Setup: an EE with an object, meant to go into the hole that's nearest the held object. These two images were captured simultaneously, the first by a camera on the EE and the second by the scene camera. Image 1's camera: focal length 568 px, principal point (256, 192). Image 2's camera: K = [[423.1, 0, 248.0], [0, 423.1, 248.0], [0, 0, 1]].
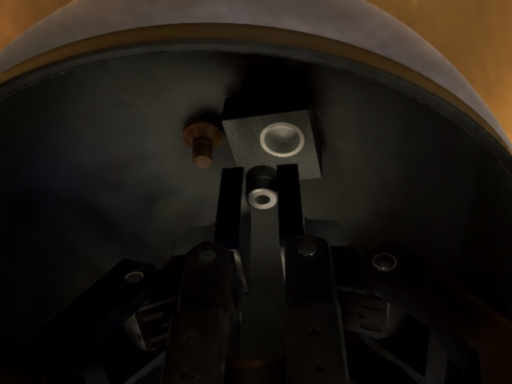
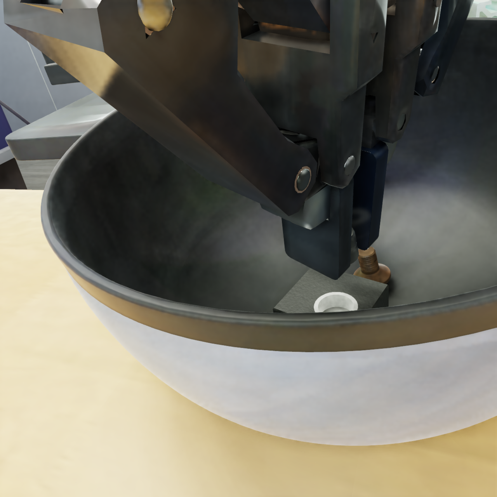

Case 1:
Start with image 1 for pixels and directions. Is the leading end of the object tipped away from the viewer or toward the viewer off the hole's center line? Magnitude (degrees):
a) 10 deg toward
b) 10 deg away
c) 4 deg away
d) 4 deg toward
d
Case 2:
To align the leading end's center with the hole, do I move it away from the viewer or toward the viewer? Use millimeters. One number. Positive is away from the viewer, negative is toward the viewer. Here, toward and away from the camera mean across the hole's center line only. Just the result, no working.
-1
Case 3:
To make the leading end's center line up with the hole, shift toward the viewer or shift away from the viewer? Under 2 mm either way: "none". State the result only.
none
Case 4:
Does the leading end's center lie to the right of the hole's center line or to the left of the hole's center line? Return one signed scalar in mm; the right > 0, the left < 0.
-5
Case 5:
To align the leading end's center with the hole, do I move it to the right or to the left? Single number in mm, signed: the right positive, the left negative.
+5
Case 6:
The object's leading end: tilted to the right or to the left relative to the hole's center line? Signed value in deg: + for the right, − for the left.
-5
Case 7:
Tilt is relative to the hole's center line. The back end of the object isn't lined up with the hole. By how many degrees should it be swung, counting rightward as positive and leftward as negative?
-5°
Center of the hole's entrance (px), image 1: (282, 140)
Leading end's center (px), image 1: (262, 176)
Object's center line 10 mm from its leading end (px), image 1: (262, 199)
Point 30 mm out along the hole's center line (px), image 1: (277, 201)
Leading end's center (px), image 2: (342, 257)
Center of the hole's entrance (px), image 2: (335, 306)
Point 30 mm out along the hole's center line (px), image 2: (330, 236)
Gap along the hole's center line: 19 mm
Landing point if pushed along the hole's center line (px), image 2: (345, 297)
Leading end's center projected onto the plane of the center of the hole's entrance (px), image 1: (266, 139)
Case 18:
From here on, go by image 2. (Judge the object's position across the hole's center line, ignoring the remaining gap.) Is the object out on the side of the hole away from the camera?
Yes
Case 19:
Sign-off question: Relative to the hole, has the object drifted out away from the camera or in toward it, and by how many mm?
Out away from the camera, 4 mm
